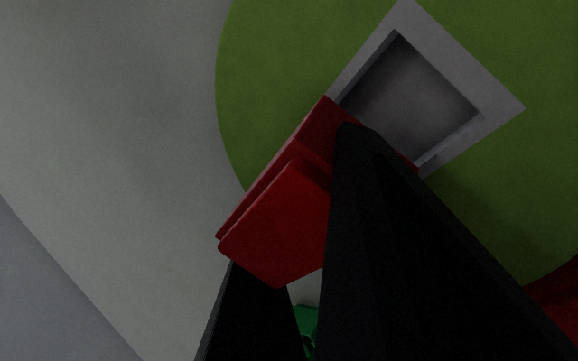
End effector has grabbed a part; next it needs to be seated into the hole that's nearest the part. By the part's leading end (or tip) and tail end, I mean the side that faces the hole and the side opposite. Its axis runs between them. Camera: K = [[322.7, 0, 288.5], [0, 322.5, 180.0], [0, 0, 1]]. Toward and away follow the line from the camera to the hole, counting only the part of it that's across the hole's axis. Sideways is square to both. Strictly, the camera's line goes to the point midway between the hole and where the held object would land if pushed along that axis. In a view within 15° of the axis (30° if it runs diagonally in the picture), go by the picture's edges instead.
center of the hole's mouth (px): (359, 147)
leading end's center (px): (310, 187)
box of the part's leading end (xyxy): [240, 93, 420, 244]
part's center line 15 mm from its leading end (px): (293, 221)
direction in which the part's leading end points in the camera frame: [0.40, -0.67, 0.63]
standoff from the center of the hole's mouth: 12.8 mm
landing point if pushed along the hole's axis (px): (328, 170)
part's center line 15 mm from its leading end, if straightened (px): (285, 211)
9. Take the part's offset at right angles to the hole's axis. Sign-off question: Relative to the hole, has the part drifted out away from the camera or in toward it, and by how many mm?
Out away from the camera, 15.5 mm
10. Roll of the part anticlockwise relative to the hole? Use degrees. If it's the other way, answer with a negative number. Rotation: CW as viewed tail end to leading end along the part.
-1
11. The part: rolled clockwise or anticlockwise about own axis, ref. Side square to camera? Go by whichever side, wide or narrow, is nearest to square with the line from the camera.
clockwise
